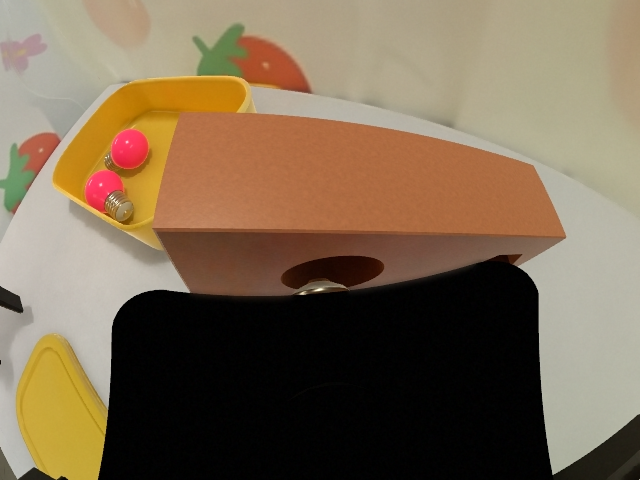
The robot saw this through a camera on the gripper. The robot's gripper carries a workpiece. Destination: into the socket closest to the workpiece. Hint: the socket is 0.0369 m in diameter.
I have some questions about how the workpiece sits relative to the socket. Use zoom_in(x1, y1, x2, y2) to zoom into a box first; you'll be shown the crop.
zoom_in(230, 150, 440, 360)
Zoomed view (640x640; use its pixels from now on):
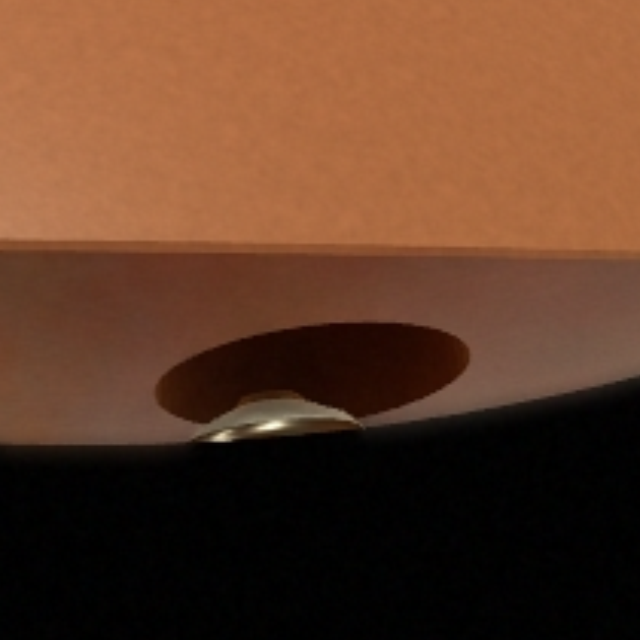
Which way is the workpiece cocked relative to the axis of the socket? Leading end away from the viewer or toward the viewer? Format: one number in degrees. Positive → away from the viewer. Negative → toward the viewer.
-3
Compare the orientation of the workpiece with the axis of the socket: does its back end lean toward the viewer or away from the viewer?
away
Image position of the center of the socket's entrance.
(313, 384)
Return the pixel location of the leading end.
(268, 393)
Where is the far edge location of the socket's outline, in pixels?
(315, 425)
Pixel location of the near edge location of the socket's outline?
(311, 325)
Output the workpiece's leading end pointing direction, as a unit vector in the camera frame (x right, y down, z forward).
[-0.11, -0.92, 0.38]
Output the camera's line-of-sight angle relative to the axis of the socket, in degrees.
72°
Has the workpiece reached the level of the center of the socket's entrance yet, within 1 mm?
yes
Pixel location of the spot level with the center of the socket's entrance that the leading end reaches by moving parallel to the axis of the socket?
(268, 393)
